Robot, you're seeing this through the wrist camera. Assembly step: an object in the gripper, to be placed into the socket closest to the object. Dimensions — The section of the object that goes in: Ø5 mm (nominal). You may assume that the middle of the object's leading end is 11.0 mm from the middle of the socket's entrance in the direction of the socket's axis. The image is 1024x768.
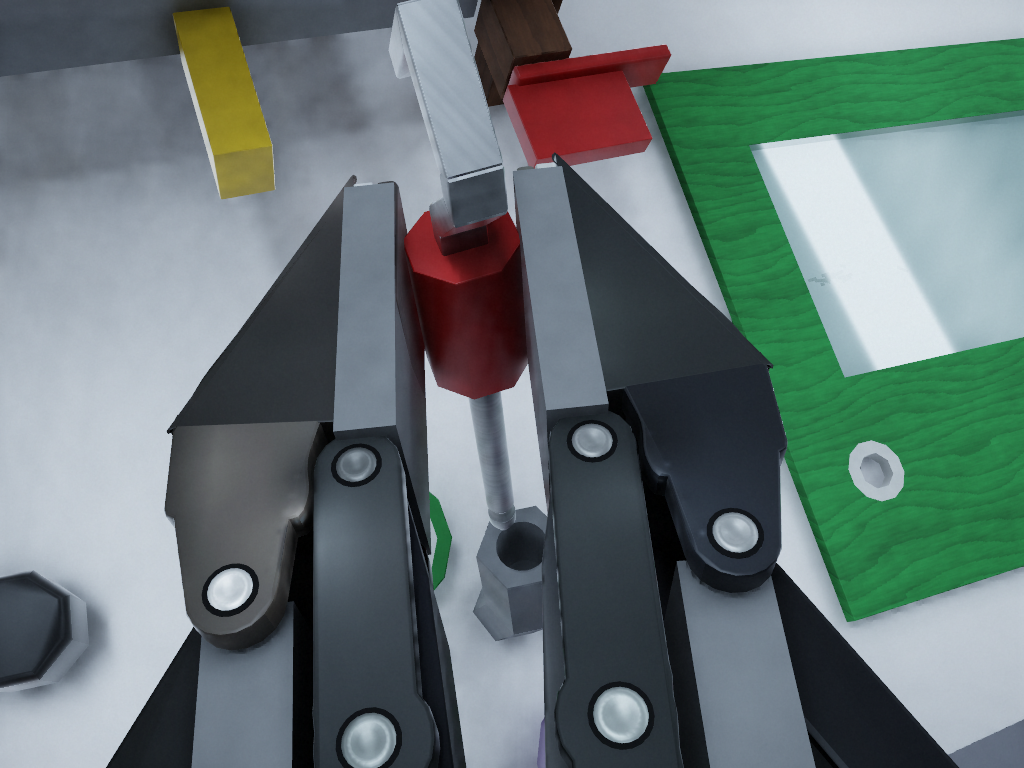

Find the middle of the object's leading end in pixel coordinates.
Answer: (503, 525)
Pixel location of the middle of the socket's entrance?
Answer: (522, 545)
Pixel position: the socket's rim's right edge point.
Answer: (548, 542)
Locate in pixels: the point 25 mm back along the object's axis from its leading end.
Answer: (493, 453)
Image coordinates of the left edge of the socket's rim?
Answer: (496, 548)
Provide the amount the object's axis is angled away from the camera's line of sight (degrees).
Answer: 28.6
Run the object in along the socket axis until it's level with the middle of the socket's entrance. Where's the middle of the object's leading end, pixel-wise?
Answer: (506, 548)
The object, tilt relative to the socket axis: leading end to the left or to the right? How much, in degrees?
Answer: 0.6° right
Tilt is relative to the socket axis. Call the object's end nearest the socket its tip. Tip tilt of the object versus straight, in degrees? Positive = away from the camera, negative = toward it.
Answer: -4.0°
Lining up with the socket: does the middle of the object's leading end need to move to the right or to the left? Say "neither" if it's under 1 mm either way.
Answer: Right
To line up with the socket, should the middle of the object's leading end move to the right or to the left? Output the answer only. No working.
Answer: Right
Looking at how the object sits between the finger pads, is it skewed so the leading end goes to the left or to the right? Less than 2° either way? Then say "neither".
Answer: neither
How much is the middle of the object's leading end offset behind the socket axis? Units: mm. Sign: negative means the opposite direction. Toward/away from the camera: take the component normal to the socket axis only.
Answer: -0.2
